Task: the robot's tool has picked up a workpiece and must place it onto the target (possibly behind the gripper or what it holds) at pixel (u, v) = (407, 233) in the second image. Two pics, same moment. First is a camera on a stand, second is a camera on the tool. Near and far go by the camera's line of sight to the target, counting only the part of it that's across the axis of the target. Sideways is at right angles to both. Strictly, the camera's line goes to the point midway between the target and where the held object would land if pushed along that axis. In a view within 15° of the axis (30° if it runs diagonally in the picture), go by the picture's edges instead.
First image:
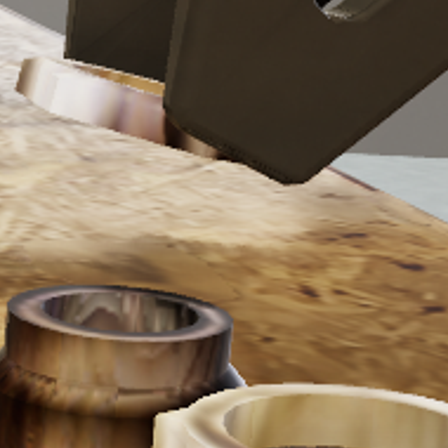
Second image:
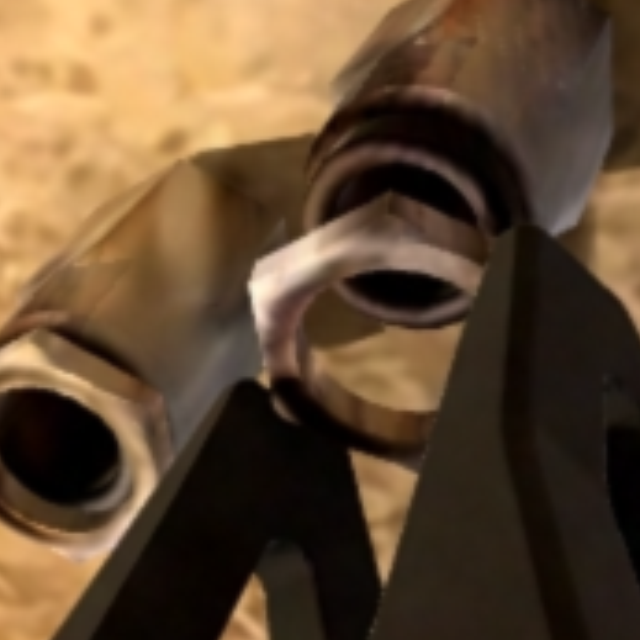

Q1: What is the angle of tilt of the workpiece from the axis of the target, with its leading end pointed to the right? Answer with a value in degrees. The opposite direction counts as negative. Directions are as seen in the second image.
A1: -10.1

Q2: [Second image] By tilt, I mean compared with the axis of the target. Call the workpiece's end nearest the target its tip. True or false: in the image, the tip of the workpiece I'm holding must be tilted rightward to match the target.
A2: True

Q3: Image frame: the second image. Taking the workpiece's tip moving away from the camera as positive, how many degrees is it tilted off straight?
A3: -4.9°

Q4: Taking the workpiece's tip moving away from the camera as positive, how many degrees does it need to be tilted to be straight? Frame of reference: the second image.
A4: 4.9°

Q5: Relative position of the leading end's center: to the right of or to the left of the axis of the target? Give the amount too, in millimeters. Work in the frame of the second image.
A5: 5 mm right

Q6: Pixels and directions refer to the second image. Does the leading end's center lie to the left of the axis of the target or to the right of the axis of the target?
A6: right
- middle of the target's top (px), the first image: (120, 311)
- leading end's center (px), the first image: (158, 132)
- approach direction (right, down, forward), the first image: [-0.09, 0.98, 0.15]
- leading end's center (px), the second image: (409, 329)
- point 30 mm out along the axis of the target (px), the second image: (311, 395)
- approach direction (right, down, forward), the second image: [0.23, -0.53, 0.81]
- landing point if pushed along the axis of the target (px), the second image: (454, 246)
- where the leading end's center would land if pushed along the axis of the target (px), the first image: (143, 302)

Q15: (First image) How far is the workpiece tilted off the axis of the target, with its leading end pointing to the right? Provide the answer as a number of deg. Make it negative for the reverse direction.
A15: -10.5

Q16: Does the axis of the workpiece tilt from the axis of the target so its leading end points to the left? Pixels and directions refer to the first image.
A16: yes
